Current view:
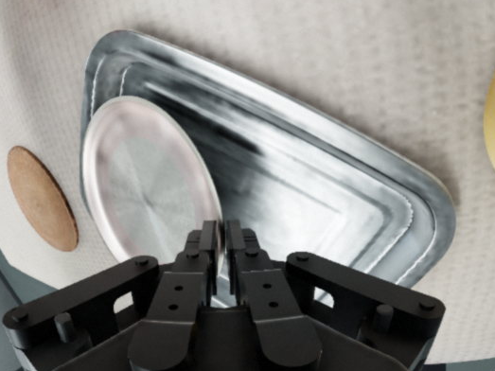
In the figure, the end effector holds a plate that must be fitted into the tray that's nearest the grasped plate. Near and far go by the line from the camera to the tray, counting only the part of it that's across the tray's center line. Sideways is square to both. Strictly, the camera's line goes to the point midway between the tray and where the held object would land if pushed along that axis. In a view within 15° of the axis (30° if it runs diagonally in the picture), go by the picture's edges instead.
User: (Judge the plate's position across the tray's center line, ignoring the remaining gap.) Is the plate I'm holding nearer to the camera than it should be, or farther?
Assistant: It's farther than it should be.

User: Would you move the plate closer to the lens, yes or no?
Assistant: Yes

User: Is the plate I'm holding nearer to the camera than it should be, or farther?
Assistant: It's farther than it should be.

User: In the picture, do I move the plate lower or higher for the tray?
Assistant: Move it lower in the picture.

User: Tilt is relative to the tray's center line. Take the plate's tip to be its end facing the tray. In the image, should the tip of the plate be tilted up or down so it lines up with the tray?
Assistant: up

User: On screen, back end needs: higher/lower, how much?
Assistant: Lower, 13.6°
